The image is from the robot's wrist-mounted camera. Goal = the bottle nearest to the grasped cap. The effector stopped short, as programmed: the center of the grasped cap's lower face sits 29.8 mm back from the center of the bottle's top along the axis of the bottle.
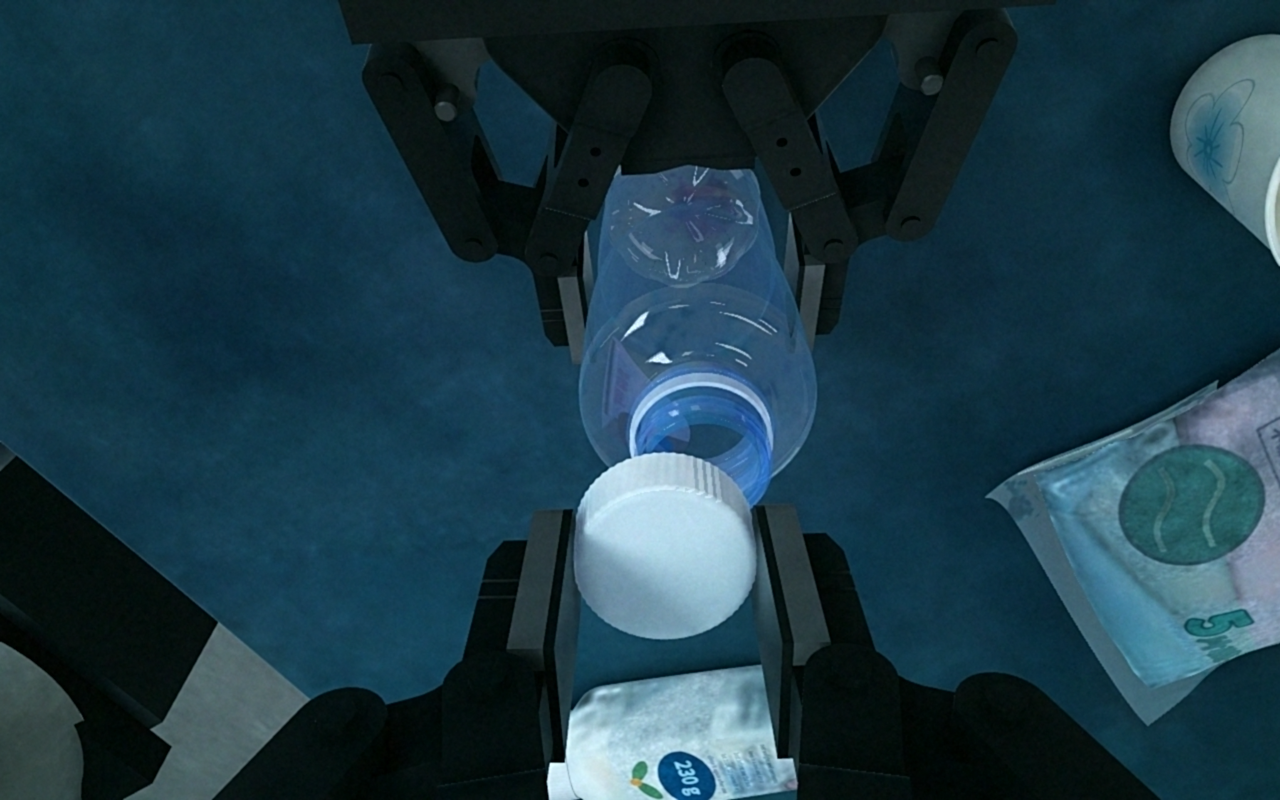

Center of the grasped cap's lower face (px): x=663, y=529
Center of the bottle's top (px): x=703, y=473
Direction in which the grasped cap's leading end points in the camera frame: [0.00, -0.43, 0.90]
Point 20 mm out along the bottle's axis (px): x=708, y=532
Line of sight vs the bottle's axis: 34°
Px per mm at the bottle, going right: 4.8
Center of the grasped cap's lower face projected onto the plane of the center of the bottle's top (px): x=661, y=441
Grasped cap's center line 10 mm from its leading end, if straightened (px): x=664, y=565
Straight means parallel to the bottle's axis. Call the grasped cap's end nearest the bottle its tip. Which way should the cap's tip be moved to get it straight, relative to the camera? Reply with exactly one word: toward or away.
toward
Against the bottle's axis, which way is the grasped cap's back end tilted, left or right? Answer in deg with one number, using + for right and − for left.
1
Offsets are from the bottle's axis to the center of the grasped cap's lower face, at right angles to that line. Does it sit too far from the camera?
No.
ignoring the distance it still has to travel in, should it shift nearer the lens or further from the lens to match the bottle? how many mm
further from the lens, 8 mm
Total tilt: 4°
